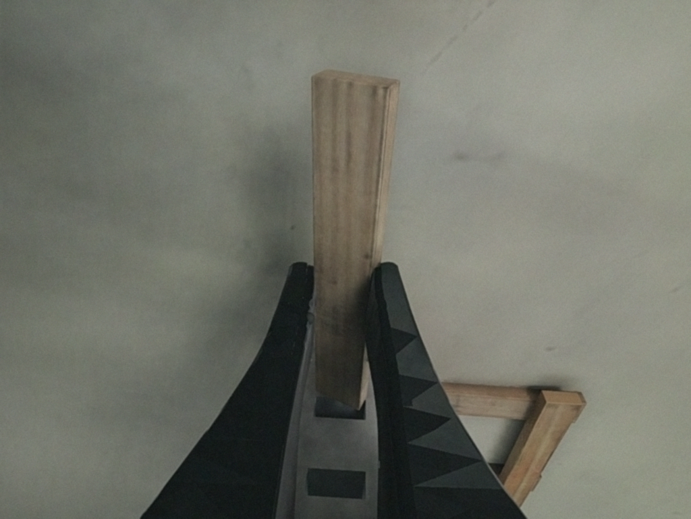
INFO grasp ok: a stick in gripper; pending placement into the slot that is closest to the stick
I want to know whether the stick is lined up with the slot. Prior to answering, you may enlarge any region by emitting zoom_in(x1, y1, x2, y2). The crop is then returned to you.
zoom_in(240, 250, 440, 450)
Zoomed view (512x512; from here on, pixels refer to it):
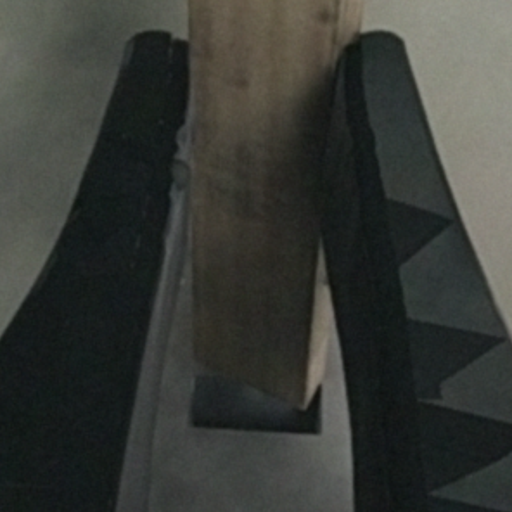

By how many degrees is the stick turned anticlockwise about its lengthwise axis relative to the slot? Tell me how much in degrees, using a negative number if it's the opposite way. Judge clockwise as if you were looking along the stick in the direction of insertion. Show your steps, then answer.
Across its leading end, its midline runs from (204, 344) to (315, 392)
Matched to the slot, that would run from (196, 364) to (320, 371)
So it's rolled about 23° clockwise
So: -23

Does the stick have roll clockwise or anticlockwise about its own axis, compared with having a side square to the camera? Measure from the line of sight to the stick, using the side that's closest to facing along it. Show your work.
Across its leading end, its midline runs from (204, 344) to (315, 392)
Square to the camera, that would run from (196, 364) to (320, 370)
So it's rolled about 24° clockwise
So: Clockwise

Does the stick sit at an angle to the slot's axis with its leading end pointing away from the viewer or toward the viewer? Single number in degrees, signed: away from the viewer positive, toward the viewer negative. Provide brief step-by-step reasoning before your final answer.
If it were straight, the stick would be seen about 37° from end-on
It's seen about 35° from end-on
Its back end leans 37 - 35 = 2° toward the viewer, so its leading end points away from the viewer
So: 2

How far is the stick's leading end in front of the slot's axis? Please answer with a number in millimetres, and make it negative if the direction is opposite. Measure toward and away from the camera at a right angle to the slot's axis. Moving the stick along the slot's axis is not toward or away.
-1.6

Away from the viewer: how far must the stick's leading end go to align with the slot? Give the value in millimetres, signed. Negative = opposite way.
-1.6

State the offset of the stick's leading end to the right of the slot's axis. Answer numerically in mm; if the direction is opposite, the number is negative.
0.0

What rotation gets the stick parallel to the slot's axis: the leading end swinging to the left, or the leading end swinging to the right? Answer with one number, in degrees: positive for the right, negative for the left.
-1

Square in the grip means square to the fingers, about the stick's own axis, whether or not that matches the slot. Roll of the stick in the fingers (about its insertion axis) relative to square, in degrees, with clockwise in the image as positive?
25°

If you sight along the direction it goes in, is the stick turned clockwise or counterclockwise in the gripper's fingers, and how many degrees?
Clockwise, 25 degrees

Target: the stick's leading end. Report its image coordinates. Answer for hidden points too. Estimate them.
(258, 367)

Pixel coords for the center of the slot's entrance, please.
(256, 404)

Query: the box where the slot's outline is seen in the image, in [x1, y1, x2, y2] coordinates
[187, 374, 322, 435]

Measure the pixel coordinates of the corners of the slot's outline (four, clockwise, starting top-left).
(193, 374), (322, 383), (322, 435), (187, 426)

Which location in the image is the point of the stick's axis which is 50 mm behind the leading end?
(271, 103)

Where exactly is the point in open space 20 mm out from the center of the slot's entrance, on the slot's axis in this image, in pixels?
(261, 313)

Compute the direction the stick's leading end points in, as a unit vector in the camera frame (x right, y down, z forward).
[-0.04, 0.80, 0.60]

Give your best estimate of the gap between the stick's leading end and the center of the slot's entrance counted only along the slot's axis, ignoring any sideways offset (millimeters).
6.4 mm

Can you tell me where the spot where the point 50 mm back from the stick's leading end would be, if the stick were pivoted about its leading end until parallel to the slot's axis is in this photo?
(275, 96)

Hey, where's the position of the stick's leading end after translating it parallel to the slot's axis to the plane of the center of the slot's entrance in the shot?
(256, 395)

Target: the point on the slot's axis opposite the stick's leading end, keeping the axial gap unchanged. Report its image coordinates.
(257, 376)

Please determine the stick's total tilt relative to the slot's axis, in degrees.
2°
